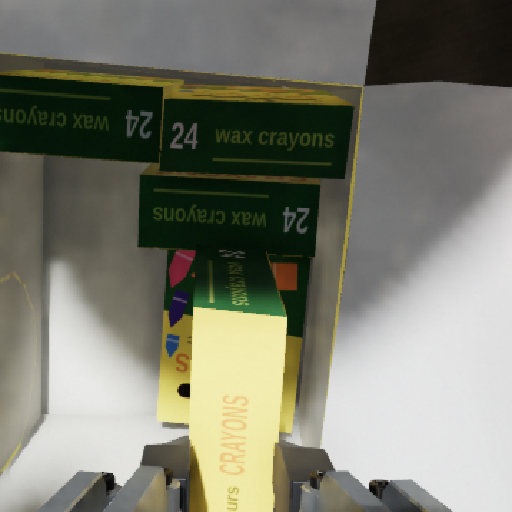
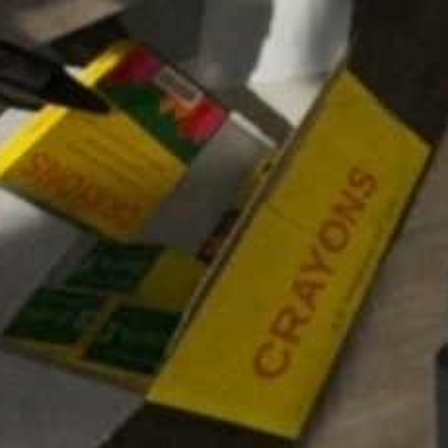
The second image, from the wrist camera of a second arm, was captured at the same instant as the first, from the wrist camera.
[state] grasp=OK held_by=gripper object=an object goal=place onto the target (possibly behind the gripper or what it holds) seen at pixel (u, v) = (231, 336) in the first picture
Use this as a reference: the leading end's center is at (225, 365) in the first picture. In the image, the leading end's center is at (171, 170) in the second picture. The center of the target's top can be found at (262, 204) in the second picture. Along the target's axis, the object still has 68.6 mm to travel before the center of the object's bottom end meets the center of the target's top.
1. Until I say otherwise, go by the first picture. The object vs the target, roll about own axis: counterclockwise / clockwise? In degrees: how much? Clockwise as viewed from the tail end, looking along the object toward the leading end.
2° counterclockwise
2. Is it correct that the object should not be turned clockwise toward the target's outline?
No
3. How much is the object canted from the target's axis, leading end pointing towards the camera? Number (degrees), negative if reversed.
3
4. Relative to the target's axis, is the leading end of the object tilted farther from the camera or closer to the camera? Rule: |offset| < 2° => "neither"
closer
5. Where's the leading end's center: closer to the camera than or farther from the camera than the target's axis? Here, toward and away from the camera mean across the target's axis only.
closer
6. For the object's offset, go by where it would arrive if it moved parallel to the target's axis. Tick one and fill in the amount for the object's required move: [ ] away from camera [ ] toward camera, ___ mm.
Away from camera, 12.1 mm
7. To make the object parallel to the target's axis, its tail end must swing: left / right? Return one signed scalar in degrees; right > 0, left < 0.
1
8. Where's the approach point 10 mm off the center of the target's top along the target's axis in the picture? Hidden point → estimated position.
(231, 343)
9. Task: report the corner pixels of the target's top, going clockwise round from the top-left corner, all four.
(168, 235), (313, 247), (291, 432), (155, 420)
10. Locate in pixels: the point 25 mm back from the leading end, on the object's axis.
(224, 395)
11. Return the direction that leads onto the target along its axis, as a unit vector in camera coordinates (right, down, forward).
[0.04, -0.22, 0.97]
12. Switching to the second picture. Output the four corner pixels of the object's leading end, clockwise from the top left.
(208, 111), (235, 109), (125, 243), (97, 241)
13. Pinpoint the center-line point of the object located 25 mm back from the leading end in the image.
(136, 146)
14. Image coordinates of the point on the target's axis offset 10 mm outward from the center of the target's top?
(251, 198)
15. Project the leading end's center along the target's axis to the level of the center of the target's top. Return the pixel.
(256, 220)
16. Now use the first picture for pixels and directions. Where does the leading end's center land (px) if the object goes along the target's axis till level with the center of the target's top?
(226, 312)
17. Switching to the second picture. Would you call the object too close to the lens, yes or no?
Yes
